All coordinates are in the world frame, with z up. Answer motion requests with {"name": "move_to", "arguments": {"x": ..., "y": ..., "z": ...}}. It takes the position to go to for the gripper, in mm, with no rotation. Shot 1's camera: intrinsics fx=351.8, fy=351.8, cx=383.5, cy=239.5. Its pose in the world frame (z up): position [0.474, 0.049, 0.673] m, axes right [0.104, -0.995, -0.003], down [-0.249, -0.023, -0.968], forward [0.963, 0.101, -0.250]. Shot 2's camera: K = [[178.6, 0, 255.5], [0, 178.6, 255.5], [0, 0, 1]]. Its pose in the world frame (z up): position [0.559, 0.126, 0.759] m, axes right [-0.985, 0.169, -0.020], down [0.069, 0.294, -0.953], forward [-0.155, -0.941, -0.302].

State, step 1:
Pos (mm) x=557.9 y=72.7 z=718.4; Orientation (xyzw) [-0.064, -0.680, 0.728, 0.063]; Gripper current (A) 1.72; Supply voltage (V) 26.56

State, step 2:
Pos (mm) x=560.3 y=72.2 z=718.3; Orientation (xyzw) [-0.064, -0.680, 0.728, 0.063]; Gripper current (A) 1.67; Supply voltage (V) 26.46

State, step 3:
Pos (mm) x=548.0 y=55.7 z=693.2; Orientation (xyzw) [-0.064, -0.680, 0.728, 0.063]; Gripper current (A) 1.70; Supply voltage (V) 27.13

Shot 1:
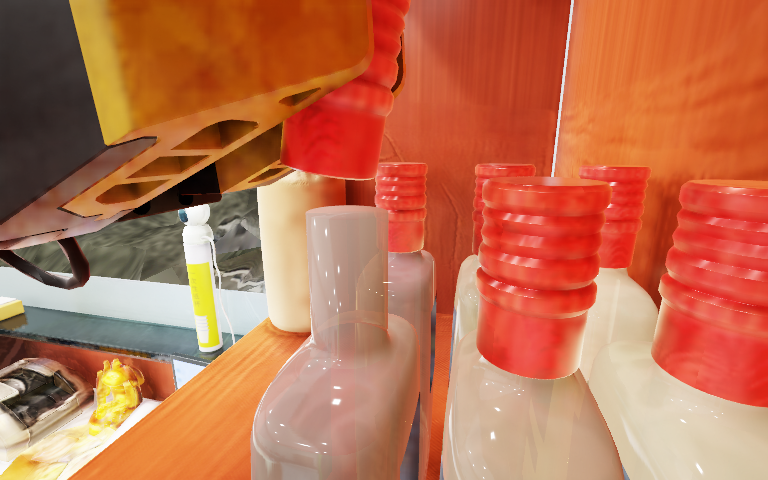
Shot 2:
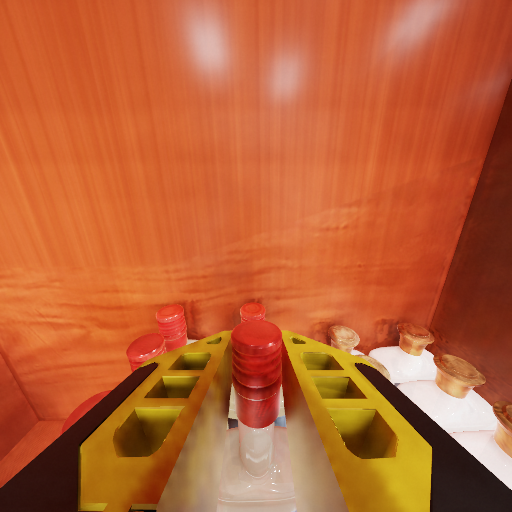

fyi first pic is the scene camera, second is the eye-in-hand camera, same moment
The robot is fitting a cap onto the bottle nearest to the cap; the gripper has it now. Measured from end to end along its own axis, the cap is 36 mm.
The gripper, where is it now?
x=548.0 y=55.7 z=693.2
